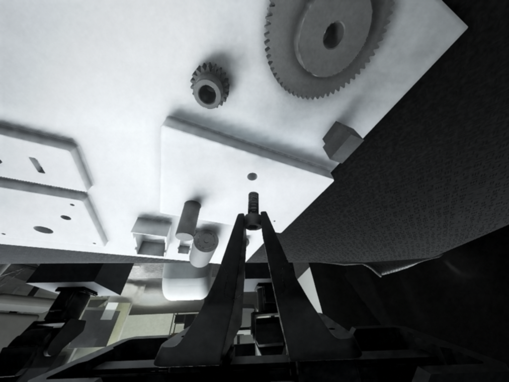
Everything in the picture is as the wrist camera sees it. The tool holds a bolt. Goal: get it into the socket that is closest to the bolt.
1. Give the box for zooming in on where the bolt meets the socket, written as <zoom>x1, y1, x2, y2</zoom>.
<zoom>210, 160, 310, 260</zoom>
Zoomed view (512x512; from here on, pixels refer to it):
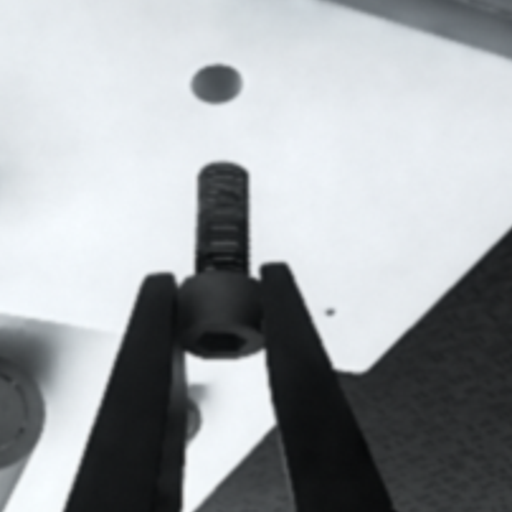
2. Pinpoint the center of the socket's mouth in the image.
(217, 85)
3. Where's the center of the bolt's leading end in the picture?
(223, 174)
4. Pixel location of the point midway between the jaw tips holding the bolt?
(211, 279)
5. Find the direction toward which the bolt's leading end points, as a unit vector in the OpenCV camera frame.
[0.01, -0.81, 0.59]
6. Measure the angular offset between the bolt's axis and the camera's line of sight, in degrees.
55.1°
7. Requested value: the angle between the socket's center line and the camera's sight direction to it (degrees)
42.2°
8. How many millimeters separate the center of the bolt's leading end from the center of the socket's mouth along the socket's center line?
21.0 mm
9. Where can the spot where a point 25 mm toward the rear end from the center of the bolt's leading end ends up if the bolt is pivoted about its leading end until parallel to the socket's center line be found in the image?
(232, 310)
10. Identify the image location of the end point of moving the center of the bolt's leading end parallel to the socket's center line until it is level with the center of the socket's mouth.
(217, 84)
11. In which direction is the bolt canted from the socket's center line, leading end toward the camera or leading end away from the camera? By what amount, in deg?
toward, 6.8°
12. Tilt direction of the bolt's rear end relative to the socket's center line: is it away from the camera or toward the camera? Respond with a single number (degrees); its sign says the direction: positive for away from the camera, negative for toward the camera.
6.8
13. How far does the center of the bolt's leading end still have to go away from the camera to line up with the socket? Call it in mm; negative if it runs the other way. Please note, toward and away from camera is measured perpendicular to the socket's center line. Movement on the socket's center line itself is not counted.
0.0
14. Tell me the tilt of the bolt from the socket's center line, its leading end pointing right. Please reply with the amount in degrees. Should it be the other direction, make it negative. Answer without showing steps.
3.6
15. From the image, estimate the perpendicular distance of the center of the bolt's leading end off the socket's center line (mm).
0.1 mm
